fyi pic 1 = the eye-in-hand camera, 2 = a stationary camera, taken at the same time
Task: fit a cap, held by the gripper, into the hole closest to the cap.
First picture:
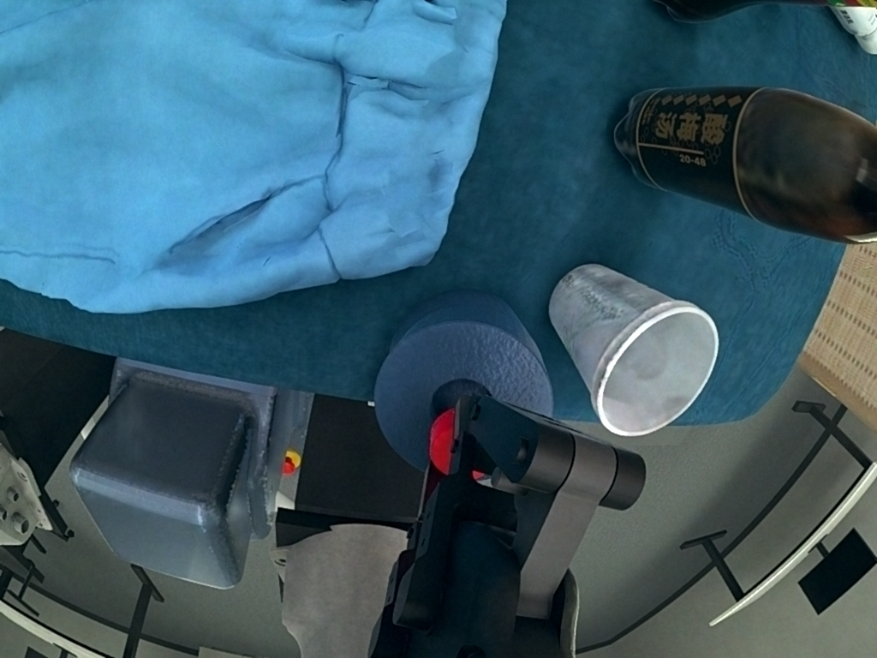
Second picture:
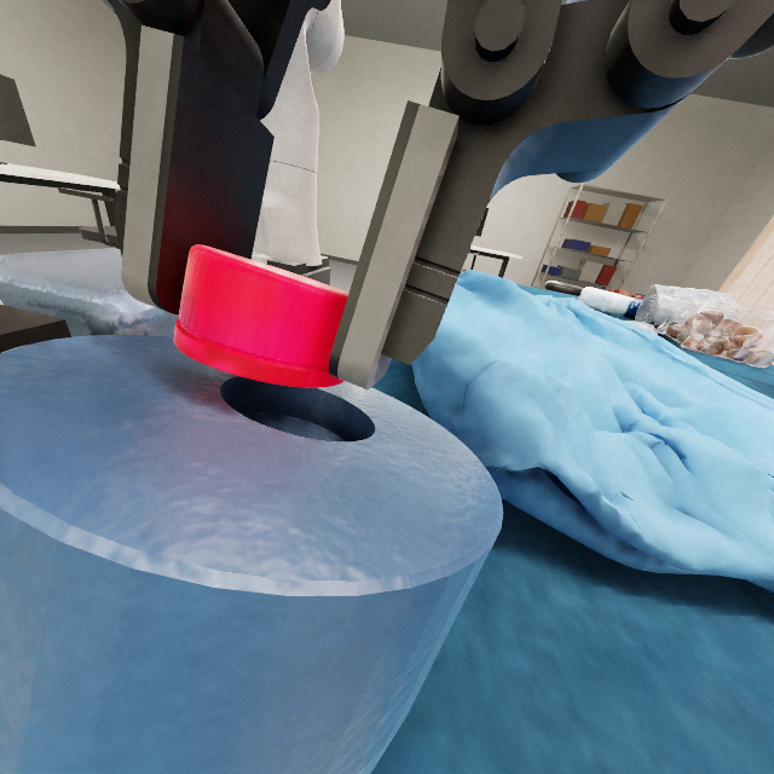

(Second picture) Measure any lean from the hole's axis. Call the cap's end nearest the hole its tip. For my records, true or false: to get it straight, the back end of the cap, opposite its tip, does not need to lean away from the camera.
False
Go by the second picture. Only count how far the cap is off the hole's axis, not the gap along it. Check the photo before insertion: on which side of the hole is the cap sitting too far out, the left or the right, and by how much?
The left, 9 mm
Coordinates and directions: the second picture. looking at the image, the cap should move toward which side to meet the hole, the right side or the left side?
the right side
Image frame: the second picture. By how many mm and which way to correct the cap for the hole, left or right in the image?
9 mm right
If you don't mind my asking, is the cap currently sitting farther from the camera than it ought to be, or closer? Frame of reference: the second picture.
closer
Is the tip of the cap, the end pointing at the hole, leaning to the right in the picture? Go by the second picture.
Yes
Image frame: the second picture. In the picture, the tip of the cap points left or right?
right
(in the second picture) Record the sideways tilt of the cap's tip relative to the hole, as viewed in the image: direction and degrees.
Right, 3°
